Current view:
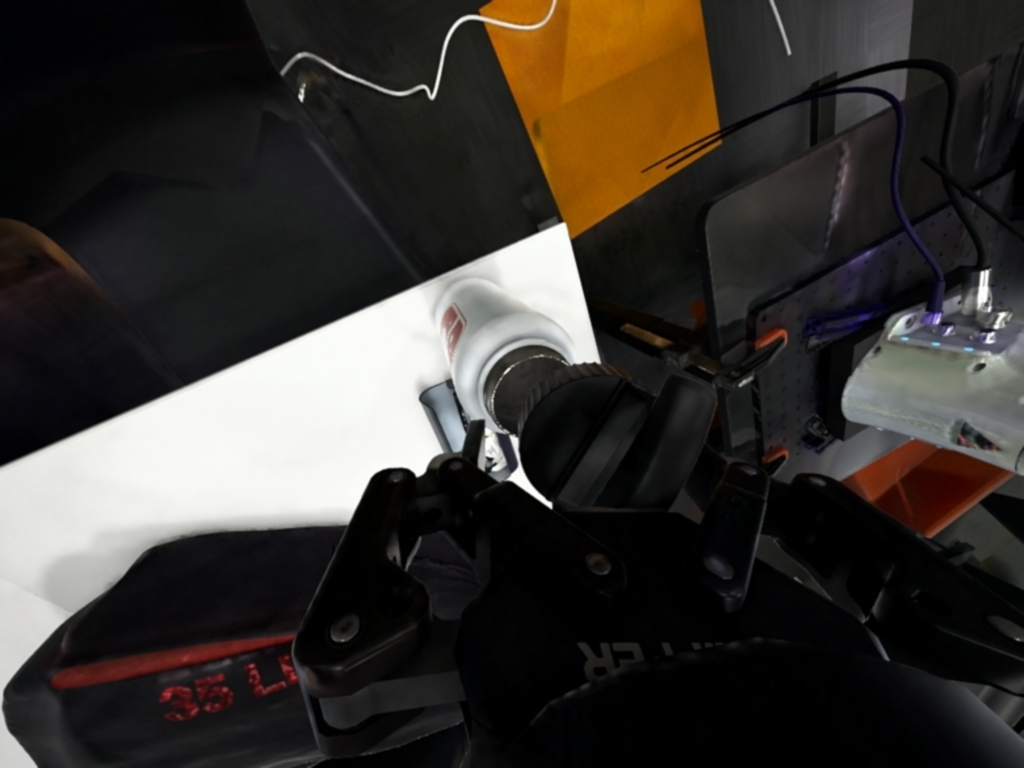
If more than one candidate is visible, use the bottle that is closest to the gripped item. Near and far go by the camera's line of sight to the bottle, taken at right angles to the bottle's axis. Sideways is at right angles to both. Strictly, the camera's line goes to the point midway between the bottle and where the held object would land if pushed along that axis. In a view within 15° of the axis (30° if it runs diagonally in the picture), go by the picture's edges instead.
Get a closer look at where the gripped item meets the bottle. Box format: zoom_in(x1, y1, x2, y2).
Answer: zoom_in(430, 240, 800, 610)
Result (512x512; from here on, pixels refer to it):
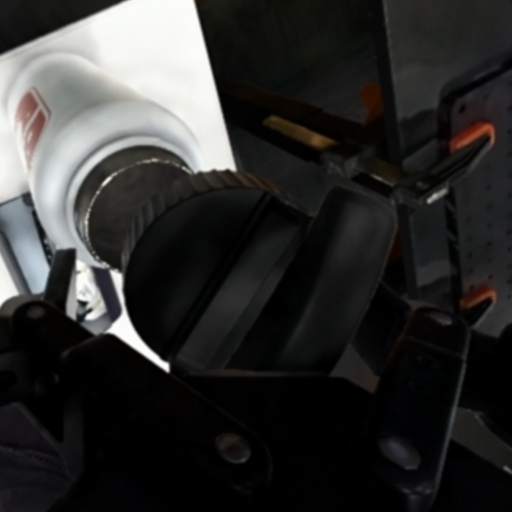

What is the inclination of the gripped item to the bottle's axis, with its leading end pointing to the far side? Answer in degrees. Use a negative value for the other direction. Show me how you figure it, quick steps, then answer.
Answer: If it were straight, the gripped item would be seen about 42° from end-on
It's seen about 29° from end-on
Its tail end leans 42 - 29 = 13° to the near side, so its leading end points to the far side
Final answer: 13

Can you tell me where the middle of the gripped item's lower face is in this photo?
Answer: (215, 257)

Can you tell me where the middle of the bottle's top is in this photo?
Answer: (147, 221)

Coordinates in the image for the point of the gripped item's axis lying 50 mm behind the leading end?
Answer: (255, 341)

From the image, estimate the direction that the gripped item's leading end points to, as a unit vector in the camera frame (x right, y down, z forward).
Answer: [0.00, -0.32, 0.95]

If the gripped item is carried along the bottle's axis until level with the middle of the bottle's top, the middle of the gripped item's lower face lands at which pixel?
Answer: (173, 211)
